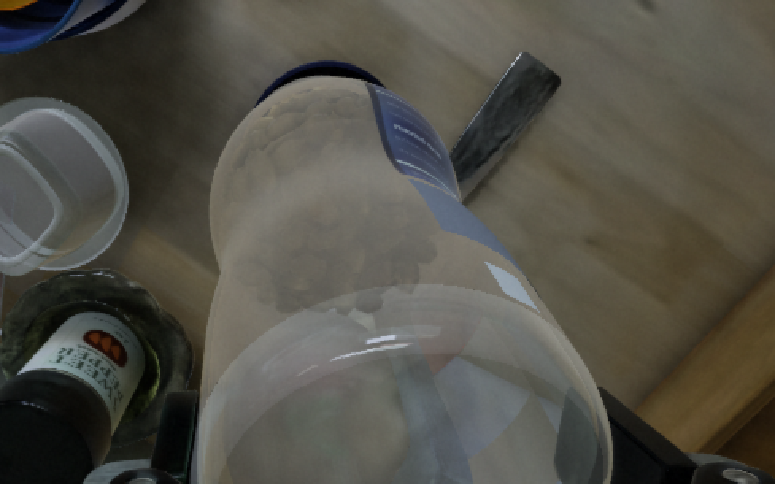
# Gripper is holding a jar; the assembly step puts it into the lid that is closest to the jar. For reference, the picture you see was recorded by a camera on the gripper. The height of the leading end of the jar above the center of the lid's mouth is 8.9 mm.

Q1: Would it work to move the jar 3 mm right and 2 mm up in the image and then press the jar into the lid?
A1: Not yet. Swing the jar's tail end 5 degrees left and 13 degrees up in the image, pivoting on its leading end. Then make that move, and push it straight in.
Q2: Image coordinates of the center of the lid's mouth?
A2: x=323, y=147
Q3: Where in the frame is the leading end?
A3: x=315, y=153
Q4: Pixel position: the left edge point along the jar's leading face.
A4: x=241, y=155
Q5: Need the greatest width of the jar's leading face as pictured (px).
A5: 154 px
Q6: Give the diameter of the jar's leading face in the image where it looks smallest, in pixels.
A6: 143 px
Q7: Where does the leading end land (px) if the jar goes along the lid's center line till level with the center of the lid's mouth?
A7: x=315, y=151
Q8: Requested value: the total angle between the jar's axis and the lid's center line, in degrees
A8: 14 degrees
